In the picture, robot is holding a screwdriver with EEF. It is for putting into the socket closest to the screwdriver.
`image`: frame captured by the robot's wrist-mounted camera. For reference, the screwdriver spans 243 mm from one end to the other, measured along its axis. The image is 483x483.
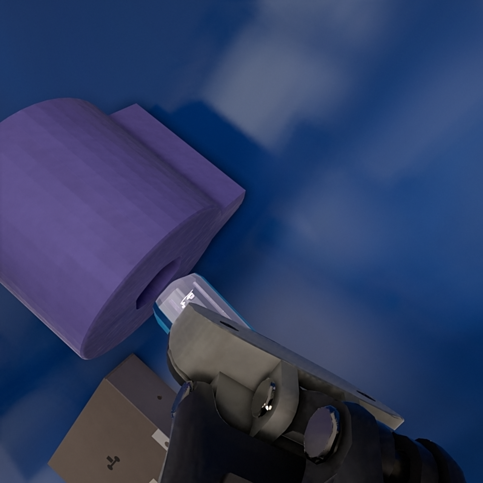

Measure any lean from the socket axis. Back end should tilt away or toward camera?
away

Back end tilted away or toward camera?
toward

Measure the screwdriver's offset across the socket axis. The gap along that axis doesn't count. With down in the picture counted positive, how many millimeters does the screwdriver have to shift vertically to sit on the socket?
0.9 mm

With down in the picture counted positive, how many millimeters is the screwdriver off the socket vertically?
-0.9 mm

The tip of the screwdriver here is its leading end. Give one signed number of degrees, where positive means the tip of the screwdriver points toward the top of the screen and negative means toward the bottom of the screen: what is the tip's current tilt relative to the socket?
6.4

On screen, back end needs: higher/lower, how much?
Higher, 6.4°
